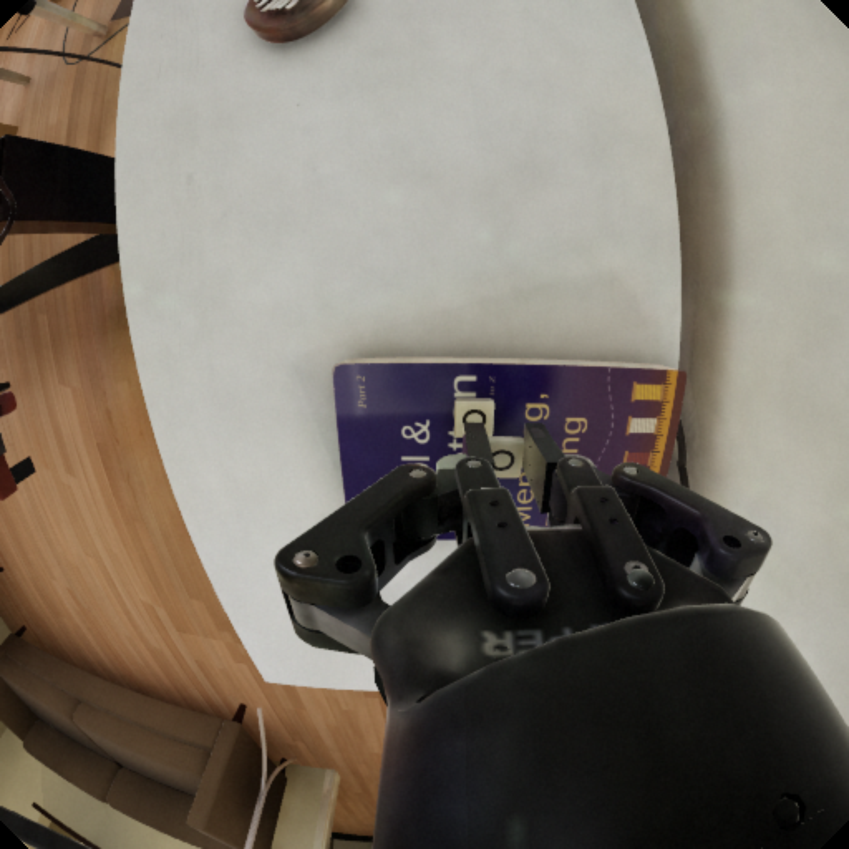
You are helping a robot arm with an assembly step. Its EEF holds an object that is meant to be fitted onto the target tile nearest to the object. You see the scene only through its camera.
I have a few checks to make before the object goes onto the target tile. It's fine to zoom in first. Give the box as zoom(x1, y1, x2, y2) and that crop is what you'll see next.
zoom(390, 330, 560, 500)
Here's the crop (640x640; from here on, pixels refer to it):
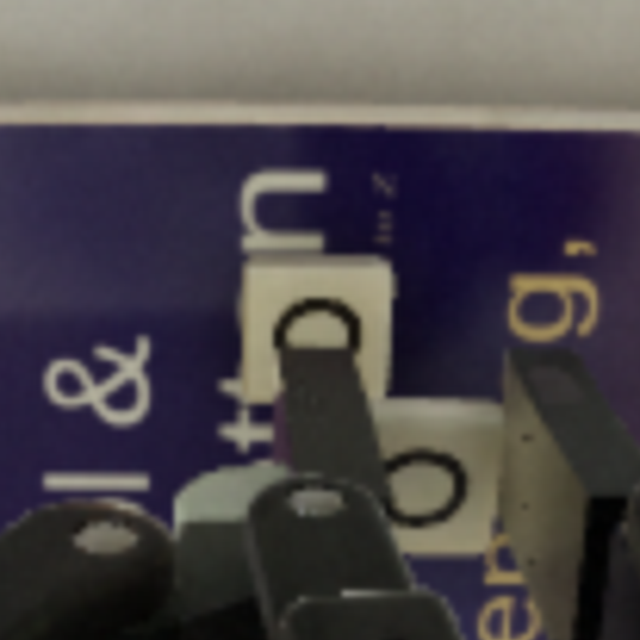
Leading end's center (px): [415, 469]
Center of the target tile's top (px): [318, 336]
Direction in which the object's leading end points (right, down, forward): [0.03, -0.46, 0.89]
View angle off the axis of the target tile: 21°
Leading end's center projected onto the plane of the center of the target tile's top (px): [389, 397]
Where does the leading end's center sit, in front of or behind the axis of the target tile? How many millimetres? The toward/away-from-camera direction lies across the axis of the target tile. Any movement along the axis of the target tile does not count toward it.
Behind, 11.4 mm
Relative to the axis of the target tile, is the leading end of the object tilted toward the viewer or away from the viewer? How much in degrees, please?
Hard to tell from this view: probably between 18° toward and 11° away. A closer look or another angle would help.
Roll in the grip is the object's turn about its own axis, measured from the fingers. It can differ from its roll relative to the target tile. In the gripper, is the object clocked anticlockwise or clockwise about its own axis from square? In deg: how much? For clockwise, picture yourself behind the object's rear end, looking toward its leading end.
Clockwise, 1°
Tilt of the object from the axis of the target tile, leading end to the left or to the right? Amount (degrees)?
Hard to tell from this view: probably between 5° left and 23° right. A closer look or another angle would help.
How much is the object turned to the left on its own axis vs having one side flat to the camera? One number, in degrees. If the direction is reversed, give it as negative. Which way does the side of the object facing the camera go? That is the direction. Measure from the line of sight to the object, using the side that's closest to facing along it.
-18
